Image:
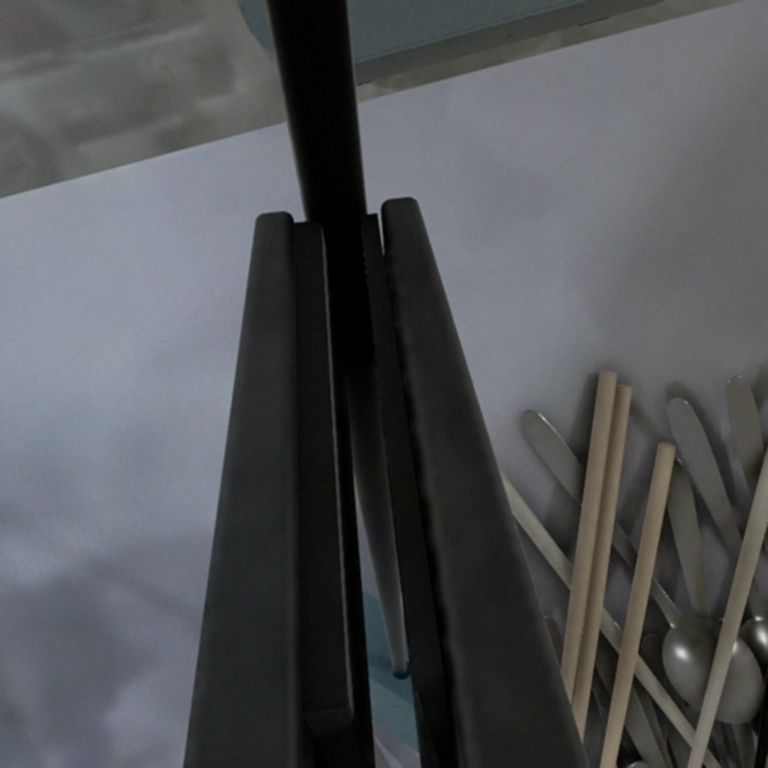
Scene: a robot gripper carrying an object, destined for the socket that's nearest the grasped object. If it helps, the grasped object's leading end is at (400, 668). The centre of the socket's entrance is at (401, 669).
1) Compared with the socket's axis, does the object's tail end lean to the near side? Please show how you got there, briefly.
If it were straight, the object would be seen about 27° from end-on
It's seen about 13° from end-on
Its tail end leans 27 - 13 = 14° to the near side, so its leading end points to the far side
=> Yes
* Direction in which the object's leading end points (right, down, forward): [0.05, 0.57, 0.82]
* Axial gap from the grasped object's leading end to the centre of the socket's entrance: 1.6 mm
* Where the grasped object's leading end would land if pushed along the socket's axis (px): (400, 670)
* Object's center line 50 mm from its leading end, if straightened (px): (390, 590)
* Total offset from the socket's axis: 0.5 mm
